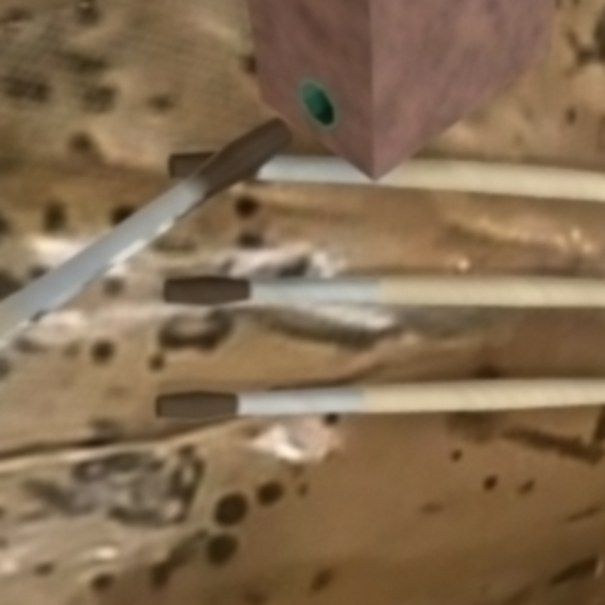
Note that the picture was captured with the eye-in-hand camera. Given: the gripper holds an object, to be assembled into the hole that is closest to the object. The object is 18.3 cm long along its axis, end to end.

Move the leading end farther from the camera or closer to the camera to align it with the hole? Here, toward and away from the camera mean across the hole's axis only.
Farther
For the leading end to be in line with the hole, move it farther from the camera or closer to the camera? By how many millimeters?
9 mm farther
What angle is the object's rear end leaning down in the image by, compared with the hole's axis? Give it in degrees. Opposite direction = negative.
1
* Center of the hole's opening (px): (318, 104)
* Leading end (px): (282, 130)
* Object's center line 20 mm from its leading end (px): (173, 205)
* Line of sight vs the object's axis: 61 deg
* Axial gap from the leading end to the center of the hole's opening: 13 mm
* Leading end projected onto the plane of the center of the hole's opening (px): (345, 87)
